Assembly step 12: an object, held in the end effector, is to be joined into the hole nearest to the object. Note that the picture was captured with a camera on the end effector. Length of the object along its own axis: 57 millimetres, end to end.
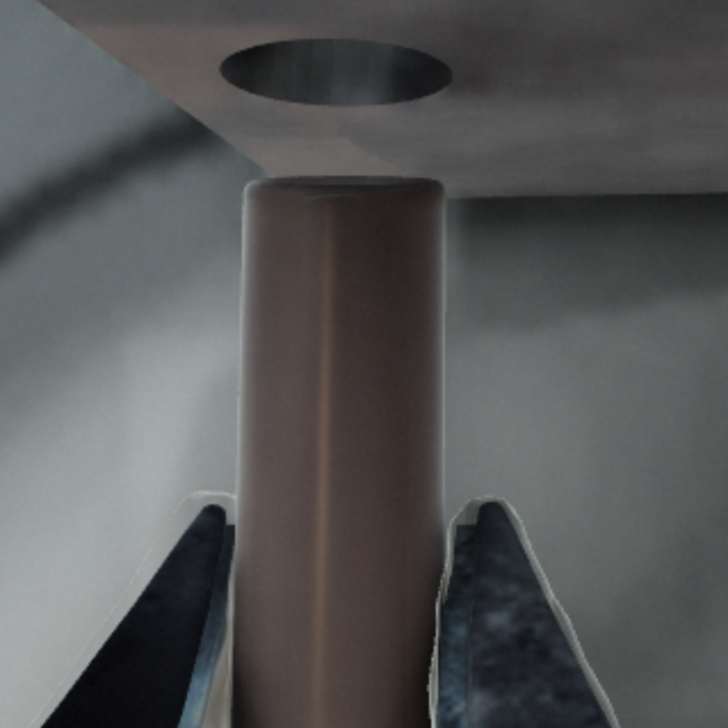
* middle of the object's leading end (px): (345, 179)
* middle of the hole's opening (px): (337, 75)
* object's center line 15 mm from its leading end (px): (342, 441)
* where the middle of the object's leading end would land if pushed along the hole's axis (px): (347, 83)
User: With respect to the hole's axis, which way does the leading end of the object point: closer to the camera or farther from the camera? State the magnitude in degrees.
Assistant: 11° closer
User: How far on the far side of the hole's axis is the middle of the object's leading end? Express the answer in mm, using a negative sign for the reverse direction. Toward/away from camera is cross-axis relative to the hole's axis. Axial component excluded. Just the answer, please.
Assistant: +2.1
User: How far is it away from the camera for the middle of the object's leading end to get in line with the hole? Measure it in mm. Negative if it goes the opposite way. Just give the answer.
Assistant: -2.1
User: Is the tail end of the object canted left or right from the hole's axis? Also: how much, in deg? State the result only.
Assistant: 0°
